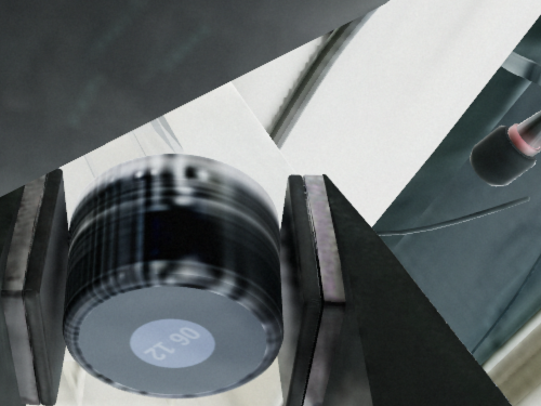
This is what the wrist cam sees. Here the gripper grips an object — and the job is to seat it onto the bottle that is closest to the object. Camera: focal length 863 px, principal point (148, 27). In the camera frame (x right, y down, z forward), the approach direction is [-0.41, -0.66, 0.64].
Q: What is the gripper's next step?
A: Swing the object's tail end 23 degrees right and 16 degrees away from the camera, pivoting on its leading end. Move the object 5.4 mm left and 2.9 mm away from the camera. Then guide it straight on.
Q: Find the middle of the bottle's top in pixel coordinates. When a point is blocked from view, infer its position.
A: (112, 179)
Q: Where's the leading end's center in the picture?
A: (174, 225)
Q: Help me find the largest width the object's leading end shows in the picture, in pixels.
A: 207
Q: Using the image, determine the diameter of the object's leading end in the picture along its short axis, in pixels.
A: 137
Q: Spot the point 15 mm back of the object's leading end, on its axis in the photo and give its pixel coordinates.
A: (172, 310)
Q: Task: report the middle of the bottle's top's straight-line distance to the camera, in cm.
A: 14.5 cm
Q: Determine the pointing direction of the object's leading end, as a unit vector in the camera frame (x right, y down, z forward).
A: [0.04, -0.61, 0.80]
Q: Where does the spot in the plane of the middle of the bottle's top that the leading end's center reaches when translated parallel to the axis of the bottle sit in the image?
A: (136, 155)
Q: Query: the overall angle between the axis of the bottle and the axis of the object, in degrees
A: 28
